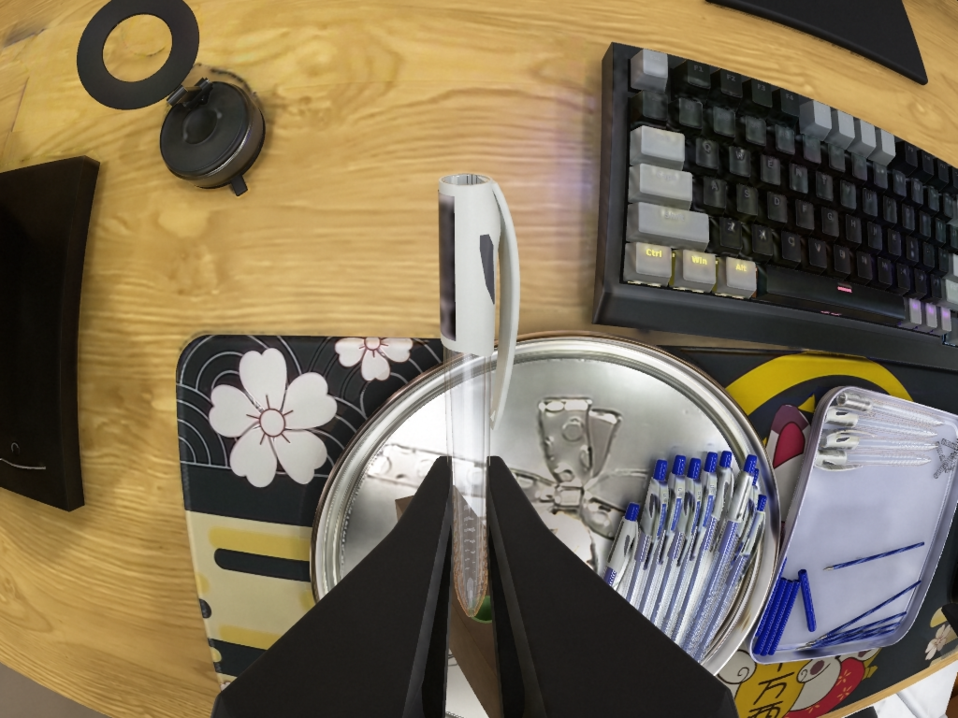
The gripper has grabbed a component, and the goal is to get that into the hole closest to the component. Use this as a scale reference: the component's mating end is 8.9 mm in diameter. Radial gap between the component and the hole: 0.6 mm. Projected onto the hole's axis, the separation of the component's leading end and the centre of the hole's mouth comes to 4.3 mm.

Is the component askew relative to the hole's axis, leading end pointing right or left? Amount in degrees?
1° left
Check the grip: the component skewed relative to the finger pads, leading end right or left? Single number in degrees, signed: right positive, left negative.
0
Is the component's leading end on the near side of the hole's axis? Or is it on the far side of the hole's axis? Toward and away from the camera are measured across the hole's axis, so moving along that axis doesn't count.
Near side
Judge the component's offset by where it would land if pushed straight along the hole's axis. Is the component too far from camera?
No
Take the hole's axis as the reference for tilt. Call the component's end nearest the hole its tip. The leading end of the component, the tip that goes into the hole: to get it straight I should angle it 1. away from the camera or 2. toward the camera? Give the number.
2
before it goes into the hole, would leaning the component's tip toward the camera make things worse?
no
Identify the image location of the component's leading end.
[471, 612]
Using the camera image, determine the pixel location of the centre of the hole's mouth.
[486, 609]
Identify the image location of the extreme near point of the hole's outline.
[486, 620]
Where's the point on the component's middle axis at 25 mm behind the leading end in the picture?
[470, 573]
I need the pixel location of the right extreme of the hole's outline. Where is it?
[501, 608]
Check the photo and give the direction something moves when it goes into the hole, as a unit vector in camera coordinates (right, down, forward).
[0.01, 0.93, 0.36]
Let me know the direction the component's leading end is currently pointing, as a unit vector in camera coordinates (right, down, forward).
[-0.01, 0.83, 0.56]
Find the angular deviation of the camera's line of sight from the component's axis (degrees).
26
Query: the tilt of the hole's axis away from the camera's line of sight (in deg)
40
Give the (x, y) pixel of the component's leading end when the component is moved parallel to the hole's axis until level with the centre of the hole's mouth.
[471, 620]
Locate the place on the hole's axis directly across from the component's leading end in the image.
[486, 600]
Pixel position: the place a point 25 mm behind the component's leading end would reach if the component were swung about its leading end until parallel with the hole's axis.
[469, 557]
